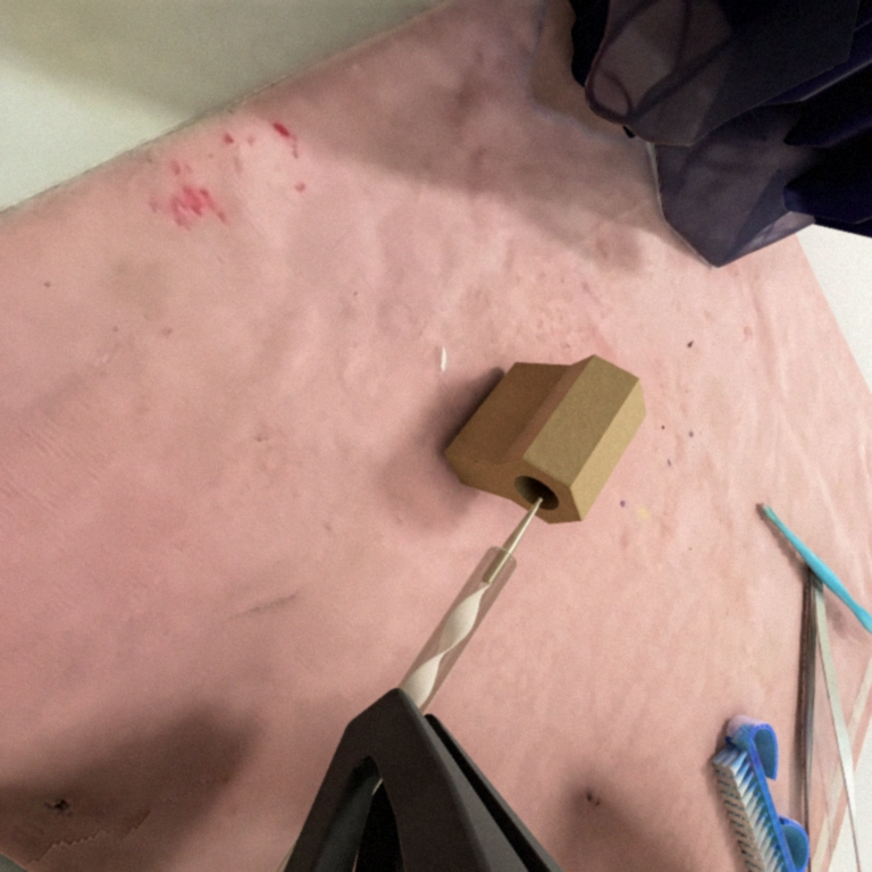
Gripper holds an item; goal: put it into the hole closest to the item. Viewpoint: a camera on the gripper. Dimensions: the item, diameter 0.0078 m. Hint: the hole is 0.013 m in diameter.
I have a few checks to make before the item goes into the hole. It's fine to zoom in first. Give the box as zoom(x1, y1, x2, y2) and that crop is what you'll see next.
zoom(420, 410, 640, 630)
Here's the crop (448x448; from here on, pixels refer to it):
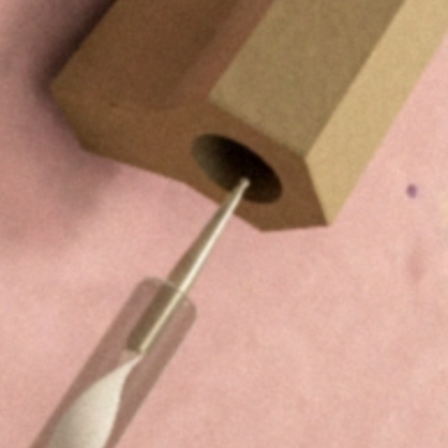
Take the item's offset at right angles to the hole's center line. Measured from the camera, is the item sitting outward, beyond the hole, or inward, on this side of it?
Inward
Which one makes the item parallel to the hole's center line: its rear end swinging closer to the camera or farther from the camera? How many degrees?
6 deg closer
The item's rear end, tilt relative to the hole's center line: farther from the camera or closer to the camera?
Farther
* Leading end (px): (246, 178)
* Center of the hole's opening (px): (236, 169)
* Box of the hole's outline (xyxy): [191, 134, 282, 203]
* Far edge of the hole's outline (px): (223, 188)
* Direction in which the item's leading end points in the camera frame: [0.57, -0.74, 0.36]
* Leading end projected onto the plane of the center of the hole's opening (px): (266, 148)
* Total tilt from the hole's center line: 6 deg
